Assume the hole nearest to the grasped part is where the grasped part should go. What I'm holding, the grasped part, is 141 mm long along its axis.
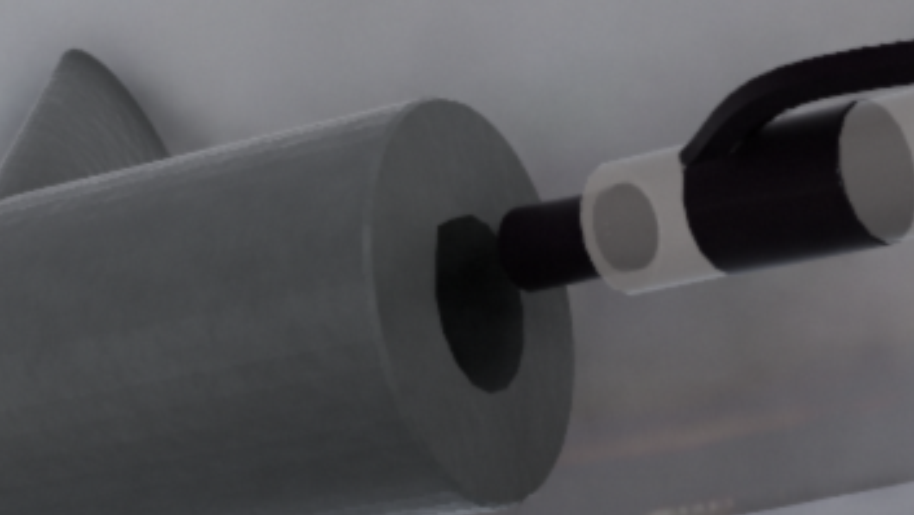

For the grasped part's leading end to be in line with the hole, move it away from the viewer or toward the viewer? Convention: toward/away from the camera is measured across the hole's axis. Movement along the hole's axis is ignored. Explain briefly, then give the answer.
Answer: Leading end at x=523, y=250, hole at x=478, y=299
Gap along the axis ≈ 3.3 mm
Pushed straight in, it lands at x=488, y=257
Its miss has a component of 17.7 px away from the viewer
Scale that way ≈ 5.61 px/mm
Offset = 17.7 / 5.61 = 3.2 mm
So: toward
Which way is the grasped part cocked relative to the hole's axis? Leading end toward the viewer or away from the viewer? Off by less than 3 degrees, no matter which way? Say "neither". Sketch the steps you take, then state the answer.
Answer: If it were straight, the grasped part would be seen about 64° from end-on
It's seen about 53° from end-on
Its rear end leans 64 - 53 = 11° toward the viewer, so its leading end points away from the viewer
So: away
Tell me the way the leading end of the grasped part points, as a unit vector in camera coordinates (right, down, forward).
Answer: [-0.75, 0.18, 0.64]
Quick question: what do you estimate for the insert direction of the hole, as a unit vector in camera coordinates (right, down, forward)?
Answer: [-0.86, 0.18, 0.48]
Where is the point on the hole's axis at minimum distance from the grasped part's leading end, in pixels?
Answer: x=513, y=292
